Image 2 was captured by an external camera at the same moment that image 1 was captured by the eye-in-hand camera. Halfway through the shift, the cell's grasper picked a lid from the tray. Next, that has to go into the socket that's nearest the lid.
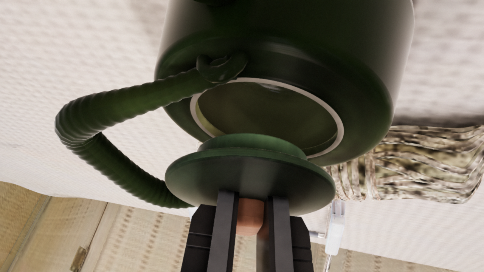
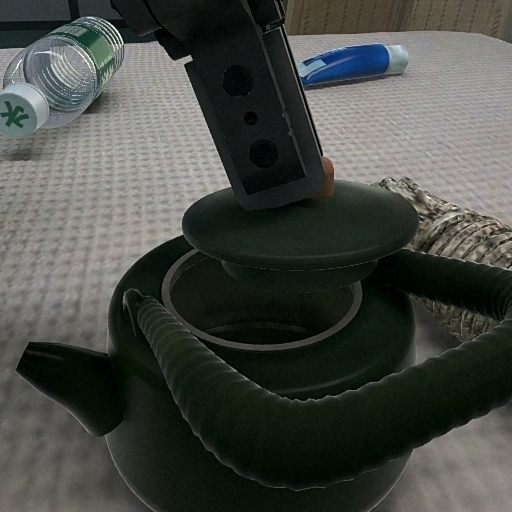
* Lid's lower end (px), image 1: [251, 160]
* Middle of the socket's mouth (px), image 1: [264, 126]
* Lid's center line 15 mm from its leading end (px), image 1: [248, 197]
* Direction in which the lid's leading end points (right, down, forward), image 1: [0.08, -0.87, 0.49]
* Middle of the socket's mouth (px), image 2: [261, 283]
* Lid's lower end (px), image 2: [298, 257]
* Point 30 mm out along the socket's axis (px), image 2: [263, 186]
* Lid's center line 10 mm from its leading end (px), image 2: [298, 222]
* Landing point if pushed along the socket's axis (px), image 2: [297, 287]
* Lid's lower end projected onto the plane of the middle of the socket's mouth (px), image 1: [256, 137]
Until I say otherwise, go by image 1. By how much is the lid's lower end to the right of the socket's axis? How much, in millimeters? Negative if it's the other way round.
-1.9
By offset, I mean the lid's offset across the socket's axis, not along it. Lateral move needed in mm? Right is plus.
1.9 mm
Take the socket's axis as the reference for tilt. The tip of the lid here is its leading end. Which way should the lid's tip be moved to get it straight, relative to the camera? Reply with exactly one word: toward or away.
toward
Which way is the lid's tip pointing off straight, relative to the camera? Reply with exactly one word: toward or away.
away
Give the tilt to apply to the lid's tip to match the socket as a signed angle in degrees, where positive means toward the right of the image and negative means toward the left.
+8°
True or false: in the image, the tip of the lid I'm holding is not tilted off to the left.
False
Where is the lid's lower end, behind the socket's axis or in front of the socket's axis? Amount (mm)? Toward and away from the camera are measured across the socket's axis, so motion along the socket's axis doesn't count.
10.0 mm behind
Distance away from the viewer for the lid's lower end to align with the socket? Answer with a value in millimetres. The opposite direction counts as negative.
-10.0
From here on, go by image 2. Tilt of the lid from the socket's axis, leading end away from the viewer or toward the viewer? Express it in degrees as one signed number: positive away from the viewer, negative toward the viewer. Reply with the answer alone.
-7
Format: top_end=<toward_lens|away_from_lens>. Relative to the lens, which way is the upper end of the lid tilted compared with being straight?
top_end=away_from_lens
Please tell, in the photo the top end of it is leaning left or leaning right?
left
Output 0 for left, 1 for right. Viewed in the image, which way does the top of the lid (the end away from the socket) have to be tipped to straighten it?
1
